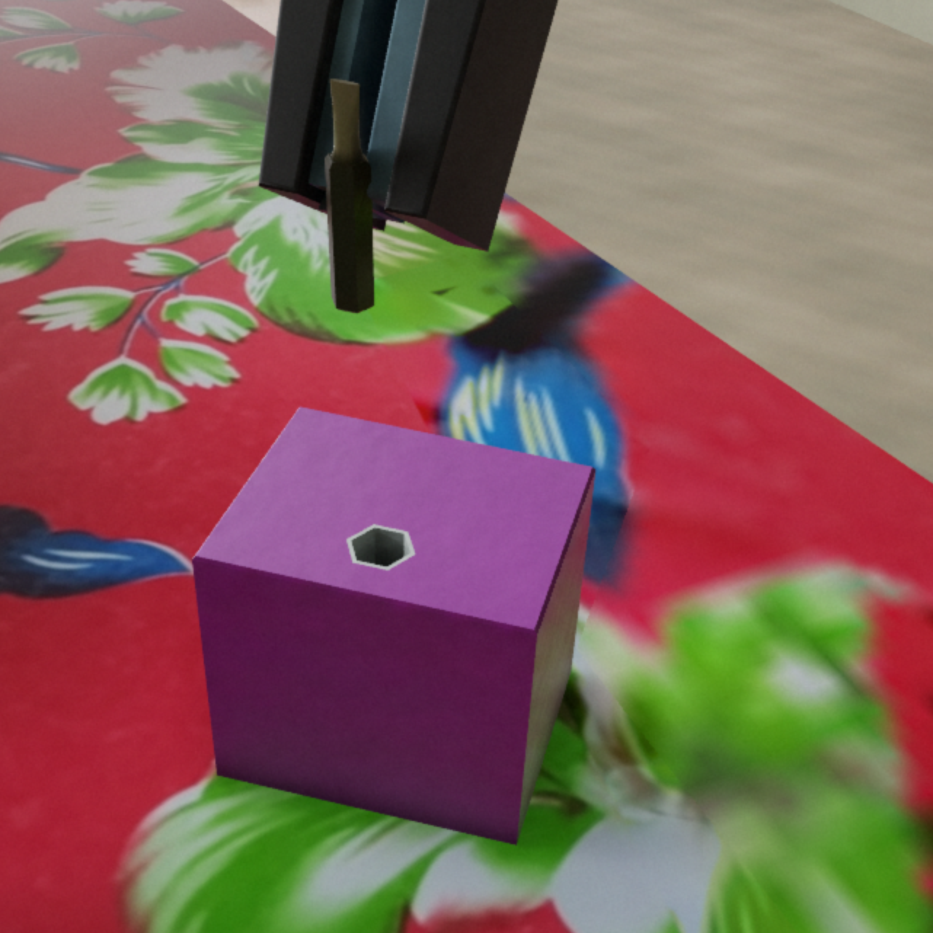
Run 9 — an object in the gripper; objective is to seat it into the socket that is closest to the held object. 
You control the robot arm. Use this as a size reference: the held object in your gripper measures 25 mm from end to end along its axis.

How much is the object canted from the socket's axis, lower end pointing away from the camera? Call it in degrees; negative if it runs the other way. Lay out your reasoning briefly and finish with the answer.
If it were straight, the object would be seen about 59° from end-on
It's seen about 55° from end-on
Its rear end leans 59 - 55 = 4° nearer to the camera, so its lower end points further from the camera
Final answer: 4

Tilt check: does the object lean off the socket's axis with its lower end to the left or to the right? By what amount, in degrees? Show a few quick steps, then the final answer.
Lower end at [353, 303]
20 mm back along its center line: [346, 130]
If it were straight, that would be at [350, 124]
The difference has a component of 3.6 px to the left
At about 10.66 px/mm, that's 3.6 / 10.66 = 0.3 mm
Its rear end leans asin(0.3 / 20) = 1° that way, so its lower end points to the right
Final answer: right, 1°

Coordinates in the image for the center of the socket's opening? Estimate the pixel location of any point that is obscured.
[380, 546]

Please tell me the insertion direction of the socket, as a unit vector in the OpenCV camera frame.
[-0.11, 0.79, 0.60]

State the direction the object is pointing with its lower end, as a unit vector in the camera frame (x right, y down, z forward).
[-0.10, 0.75, 0.65]

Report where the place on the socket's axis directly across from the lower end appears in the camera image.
[380, 304]
